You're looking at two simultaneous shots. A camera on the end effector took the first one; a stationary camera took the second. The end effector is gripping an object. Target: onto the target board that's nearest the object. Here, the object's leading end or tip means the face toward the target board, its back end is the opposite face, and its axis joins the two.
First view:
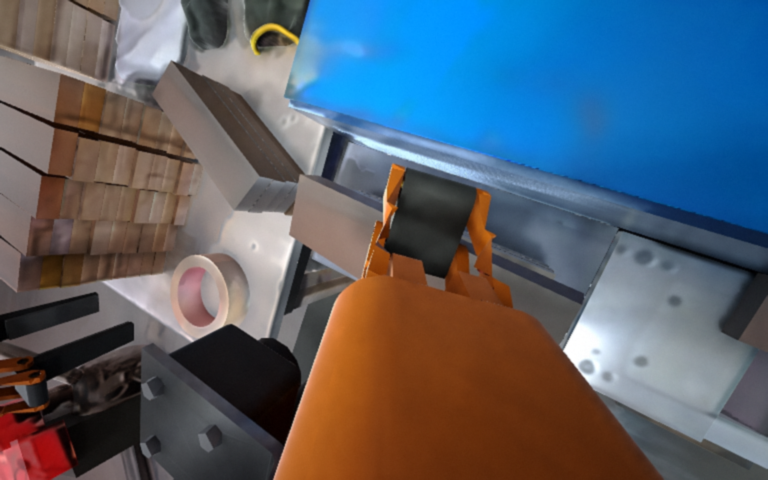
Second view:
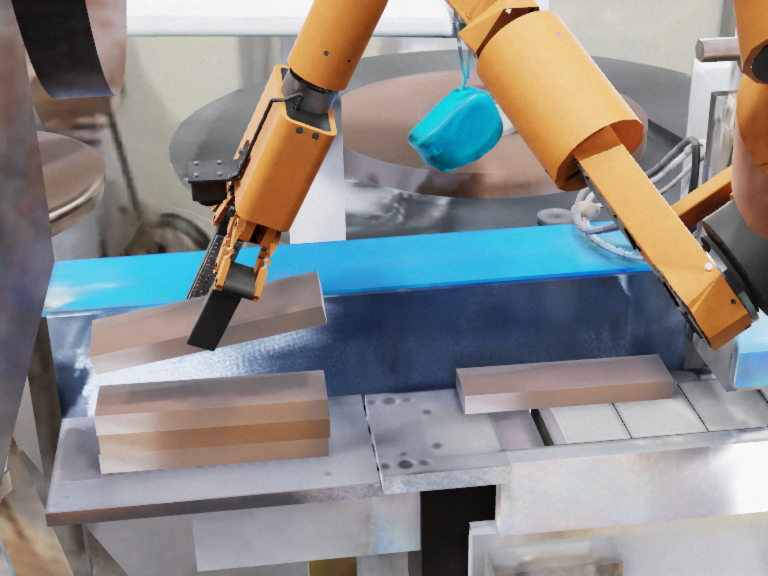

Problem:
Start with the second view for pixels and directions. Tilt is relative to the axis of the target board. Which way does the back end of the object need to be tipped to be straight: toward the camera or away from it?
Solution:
The back end needs to be tipped away from the camera.

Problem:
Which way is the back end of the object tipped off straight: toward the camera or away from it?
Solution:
The back end is tipped toward the camera.

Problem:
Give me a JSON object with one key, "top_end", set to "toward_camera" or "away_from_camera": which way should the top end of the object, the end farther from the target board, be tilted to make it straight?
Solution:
{"top_end": "away_from_camera"}

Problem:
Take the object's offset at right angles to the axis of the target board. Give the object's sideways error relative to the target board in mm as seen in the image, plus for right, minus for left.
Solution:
+3.3 mm

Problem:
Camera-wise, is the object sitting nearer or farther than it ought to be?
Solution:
farther

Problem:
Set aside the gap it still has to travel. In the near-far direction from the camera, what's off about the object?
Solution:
It's too far from the camera.

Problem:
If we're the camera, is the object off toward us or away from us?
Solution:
away from us

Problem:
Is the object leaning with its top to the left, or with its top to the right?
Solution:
Top to the left

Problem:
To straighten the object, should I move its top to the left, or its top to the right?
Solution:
Top to the right

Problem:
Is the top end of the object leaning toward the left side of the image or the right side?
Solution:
Left side
